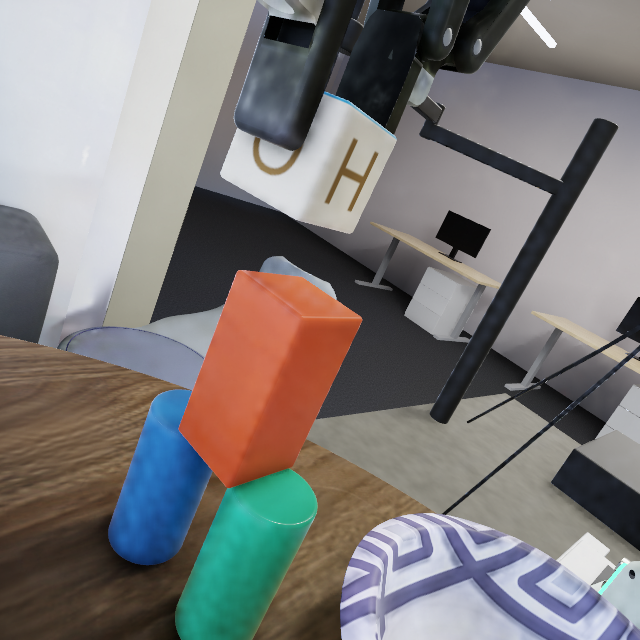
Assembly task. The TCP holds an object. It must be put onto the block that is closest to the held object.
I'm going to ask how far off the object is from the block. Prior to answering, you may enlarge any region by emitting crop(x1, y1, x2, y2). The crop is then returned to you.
crop(60, 50, 390, 380)
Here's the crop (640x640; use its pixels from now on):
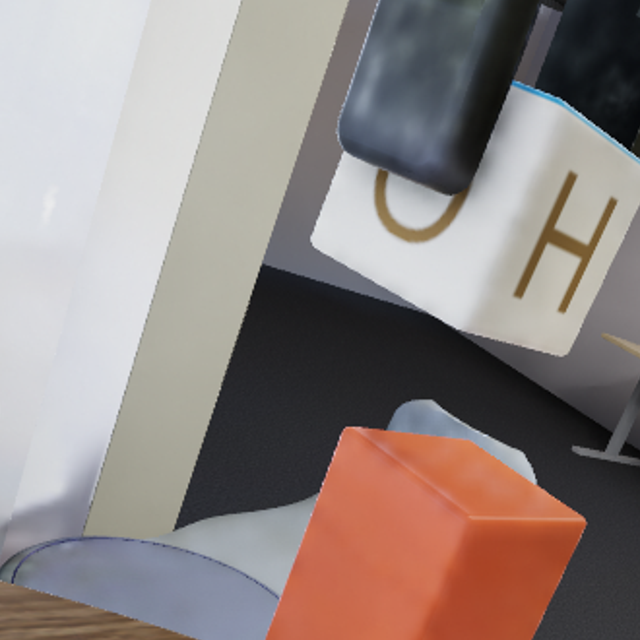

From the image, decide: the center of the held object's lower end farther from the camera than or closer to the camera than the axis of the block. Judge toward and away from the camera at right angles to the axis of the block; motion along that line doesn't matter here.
farther

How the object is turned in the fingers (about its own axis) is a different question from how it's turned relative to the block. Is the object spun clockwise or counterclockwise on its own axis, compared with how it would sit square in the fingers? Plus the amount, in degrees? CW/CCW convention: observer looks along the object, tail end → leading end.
8 deg counterclockwise

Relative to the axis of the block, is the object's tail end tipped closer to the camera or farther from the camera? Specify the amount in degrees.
1 deg farther

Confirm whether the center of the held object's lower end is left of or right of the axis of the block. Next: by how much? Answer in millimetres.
13 mm left

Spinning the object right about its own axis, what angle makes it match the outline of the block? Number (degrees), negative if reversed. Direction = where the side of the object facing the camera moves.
-8

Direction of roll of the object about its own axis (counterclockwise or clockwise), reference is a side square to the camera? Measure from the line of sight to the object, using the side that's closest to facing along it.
clockwise
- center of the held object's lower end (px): (442, 304)
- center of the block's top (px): (469, 472)
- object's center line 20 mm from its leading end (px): (498, 175)
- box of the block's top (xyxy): [340, 422, 592, 520]
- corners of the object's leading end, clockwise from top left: (304, 243), (428, 282), (568, 360), (460, 332)
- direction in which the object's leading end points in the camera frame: [-0.42, 0.86, 0.28]

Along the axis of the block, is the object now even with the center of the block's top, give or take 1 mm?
no
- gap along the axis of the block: 22 mm
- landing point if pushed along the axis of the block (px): (391, 435)
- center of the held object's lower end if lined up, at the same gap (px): (525, 342)
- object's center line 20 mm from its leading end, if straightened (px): (493, 173)
